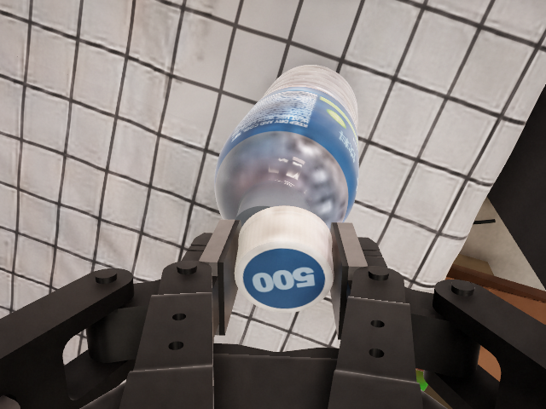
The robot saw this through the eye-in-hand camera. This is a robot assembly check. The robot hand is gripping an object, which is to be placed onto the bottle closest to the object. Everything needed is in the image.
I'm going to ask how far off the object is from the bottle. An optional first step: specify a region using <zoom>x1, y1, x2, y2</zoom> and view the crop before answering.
<zoom>160, 120, 390, 350</zoom>
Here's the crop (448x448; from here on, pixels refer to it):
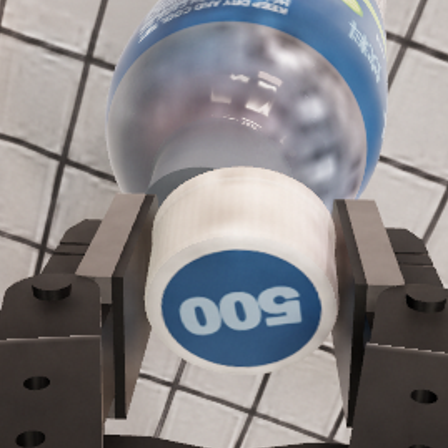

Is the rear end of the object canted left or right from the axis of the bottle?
Right

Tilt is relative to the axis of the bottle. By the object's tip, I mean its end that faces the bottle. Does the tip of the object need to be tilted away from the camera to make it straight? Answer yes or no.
yes

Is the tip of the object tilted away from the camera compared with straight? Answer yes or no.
no

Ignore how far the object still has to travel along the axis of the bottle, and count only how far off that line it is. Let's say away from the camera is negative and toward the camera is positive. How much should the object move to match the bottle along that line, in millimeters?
-3.8 mm

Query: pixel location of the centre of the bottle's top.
(205, 230)

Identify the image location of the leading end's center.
(243, 241)

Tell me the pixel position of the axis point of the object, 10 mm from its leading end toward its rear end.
(242, 280)

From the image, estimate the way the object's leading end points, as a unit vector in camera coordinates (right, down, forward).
[0.04, -0.56, 0.82]

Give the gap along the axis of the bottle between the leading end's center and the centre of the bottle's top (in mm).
6.1 mm

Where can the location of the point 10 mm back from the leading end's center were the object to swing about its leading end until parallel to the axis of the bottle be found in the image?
(235, 271)

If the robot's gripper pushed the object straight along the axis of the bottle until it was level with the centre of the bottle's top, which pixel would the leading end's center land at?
(248, 224)

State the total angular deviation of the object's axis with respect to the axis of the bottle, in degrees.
12°
